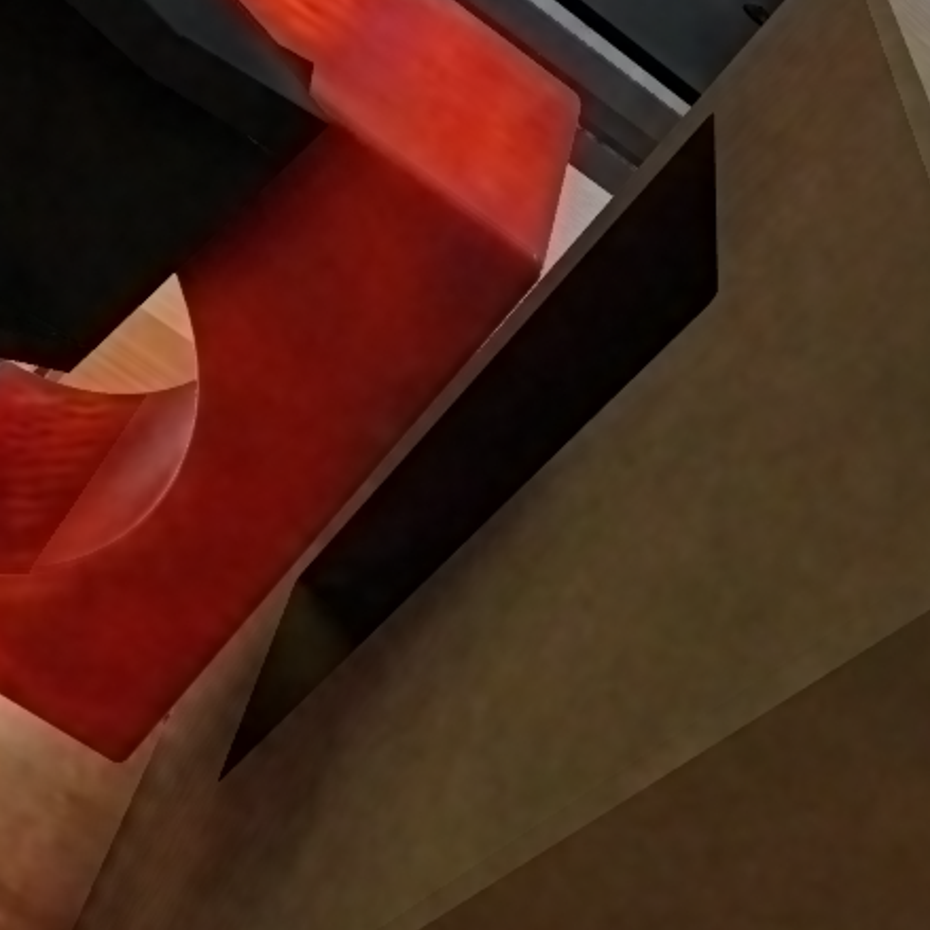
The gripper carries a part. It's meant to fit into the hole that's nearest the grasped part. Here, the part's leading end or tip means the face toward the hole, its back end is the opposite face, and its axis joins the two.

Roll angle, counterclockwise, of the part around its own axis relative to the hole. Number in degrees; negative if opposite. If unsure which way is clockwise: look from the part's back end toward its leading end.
0.4

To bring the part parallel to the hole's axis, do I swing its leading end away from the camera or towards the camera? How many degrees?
Away, 0.7 deg

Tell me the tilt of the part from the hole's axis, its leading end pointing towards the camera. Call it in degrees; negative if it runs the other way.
0.7

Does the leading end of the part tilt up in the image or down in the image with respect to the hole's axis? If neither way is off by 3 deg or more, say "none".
none
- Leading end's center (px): x=329, y=470
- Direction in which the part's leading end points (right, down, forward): [0.84, 0.53, 0.14]
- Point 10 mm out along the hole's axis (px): x=338, y=417
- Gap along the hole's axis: 8.2 mm
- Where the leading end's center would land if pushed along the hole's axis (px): x=412, y=524
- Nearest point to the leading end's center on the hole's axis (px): x=356, y=429
